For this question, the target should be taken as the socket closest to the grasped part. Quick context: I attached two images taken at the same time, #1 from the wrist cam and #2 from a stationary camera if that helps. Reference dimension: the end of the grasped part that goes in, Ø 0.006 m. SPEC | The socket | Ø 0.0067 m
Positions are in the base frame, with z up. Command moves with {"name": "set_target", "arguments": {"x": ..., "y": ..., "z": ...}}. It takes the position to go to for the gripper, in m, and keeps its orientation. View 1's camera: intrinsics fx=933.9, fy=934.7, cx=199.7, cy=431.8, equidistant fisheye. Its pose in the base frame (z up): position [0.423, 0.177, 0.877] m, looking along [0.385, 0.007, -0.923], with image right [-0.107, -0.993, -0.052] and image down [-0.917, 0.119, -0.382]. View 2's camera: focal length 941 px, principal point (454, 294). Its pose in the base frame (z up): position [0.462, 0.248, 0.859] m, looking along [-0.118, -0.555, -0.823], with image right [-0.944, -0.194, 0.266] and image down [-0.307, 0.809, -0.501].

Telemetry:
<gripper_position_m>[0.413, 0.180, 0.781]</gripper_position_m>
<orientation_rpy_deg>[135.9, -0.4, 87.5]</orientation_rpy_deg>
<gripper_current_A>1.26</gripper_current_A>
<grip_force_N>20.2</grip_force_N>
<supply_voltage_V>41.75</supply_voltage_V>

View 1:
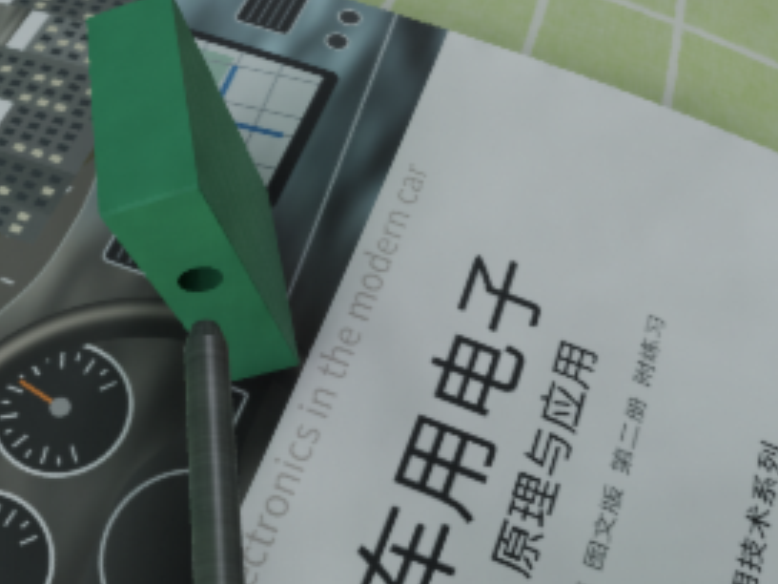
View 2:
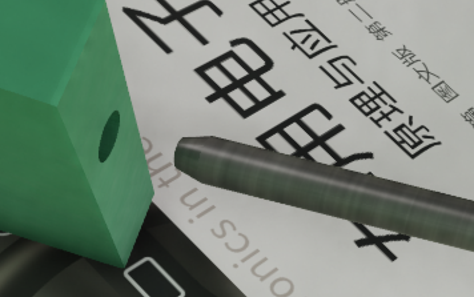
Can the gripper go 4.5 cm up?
{"name": "set_target", "arguments": {"x": 0.413, "y": 0.180, "z": 0.826}}
